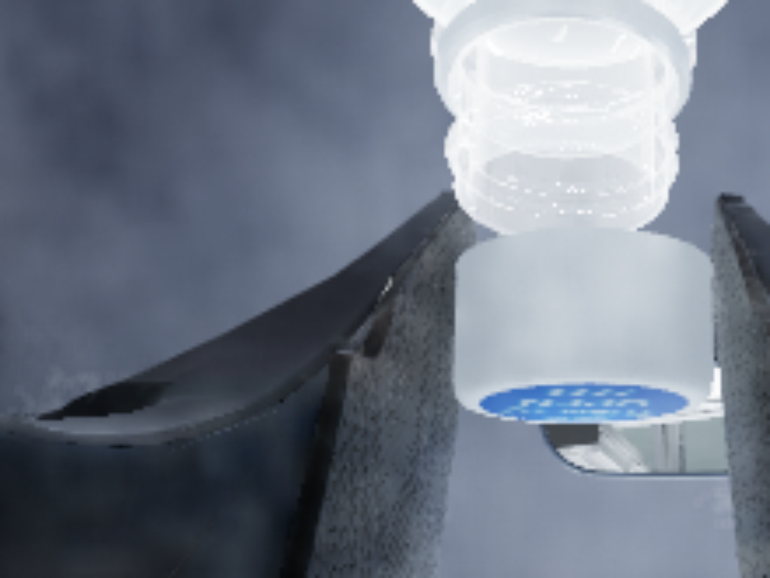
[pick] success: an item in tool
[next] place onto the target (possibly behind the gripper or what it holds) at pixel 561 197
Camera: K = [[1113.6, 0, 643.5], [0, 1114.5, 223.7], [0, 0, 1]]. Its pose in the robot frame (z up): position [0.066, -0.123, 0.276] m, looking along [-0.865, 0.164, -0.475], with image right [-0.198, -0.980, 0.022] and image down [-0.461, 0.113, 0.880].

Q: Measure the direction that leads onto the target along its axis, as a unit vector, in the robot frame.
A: [0.00, 0.00, -1.00]
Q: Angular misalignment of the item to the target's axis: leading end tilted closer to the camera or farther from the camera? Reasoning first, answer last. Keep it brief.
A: If it were straight, the item would be seen about 64° from end-on
It's seen about 72° from end-on
Its back end leans 72 - 64 = 8° farther from the camera, so its leading end points closer to the camera
=> closer
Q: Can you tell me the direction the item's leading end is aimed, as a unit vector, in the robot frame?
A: [0.14, -0.03, -0.99]
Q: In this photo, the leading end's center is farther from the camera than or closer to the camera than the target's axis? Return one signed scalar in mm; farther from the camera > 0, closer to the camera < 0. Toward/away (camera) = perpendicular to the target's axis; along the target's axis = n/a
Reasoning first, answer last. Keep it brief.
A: Leading end at [584, 269], target at [561, 197]
Gap along the axis ≈ 4.9 mm
Pushed straight on, it lands at [584, 234]
Its miss has a component of 36.7 px farther from the camera
Scale that way ≈ 4.01 px/mm
Offset = 36.7 / 4.01 = 9.2 mm
=> 9.2
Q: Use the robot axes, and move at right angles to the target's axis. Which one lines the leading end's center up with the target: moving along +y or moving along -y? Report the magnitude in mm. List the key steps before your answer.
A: Move right ≈ -2.8 mm, along [-0.26, -0.97, 0.00]
Move farther from the camera ≈ -9.1 mm, along [-0.97, 0.26, 0.00]
y: -2.8 × -0.97 + -9.1 × 0.26 = 0.3 mm
=> +y, 0.3 mm
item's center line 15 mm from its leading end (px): [584, 392]
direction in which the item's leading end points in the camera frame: [-0.02, -0.94, 0.34]
